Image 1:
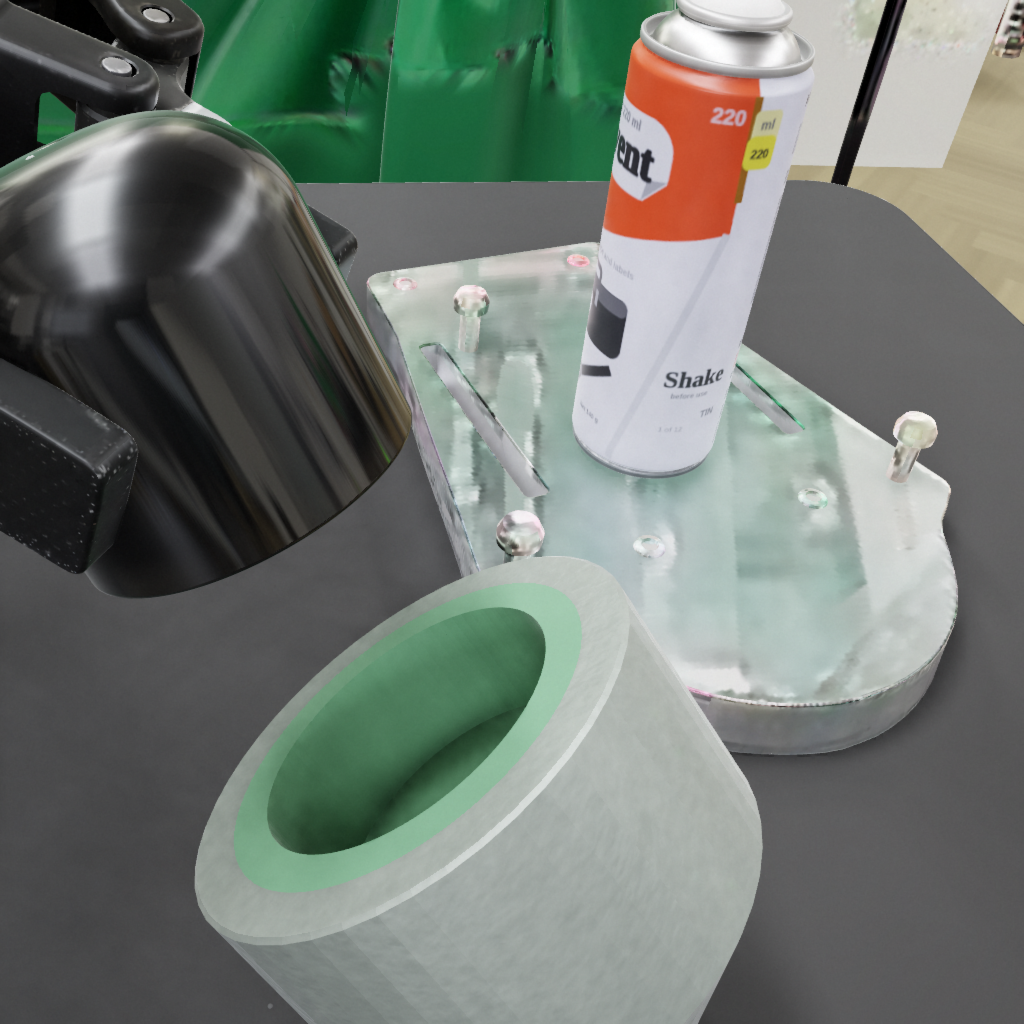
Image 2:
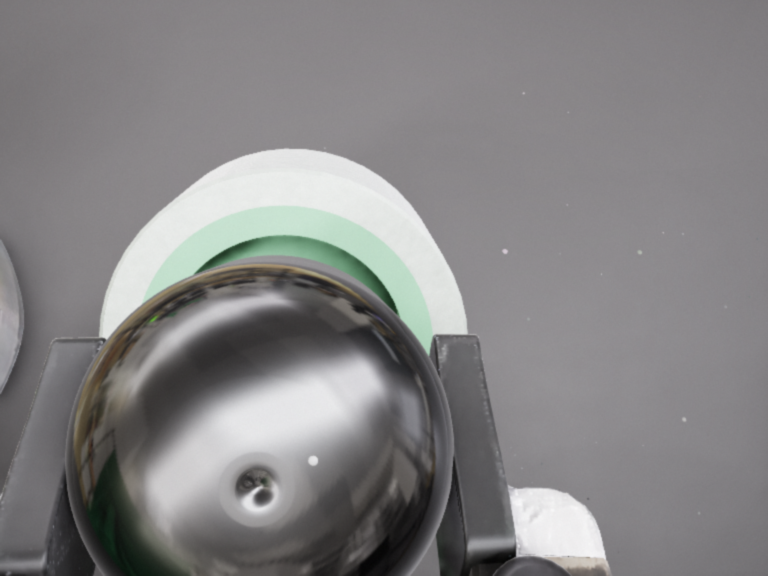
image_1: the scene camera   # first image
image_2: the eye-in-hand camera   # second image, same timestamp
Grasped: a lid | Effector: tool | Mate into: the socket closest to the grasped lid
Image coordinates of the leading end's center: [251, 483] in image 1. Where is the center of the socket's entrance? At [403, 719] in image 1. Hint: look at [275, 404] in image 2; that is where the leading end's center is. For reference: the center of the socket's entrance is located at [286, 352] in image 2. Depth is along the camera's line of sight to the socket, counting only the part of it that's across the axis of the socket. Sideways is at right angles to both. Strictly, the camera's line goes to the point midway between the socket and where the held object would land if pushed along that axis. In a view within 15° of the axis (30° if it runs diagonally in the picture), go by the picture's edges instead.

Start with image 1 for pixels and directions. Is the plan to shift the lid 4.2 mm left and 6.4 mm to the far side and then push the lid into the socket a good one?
No. Swing the lid's back end 6° left and 10° to the far side, pivoting on its leading end. Then make that move, and slide it straight in.
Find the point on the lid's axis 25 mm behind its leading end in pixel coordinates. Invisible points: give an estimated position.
[165, 339]
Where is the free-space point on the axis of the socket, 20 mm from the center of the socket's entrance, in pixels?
[336, 634]
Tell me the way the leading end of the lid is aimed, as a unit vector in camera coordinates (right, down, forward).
[0.36, 0.79, 0.49]
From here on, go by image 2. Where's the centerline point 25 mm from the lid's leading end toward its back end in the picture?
[268, 435]
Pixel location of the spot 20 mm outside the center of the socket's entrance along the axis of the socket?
[281, 382]
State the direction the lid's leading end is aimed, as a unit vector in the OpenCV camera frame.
[-0.09, -0.05, 0.99]
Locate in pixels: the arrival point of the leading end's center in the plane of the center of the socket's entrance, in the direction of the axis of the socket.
[289, 322]
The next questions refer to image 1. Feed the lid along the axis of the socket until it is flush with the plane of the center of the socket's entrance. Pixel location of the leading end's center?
[433, 716]
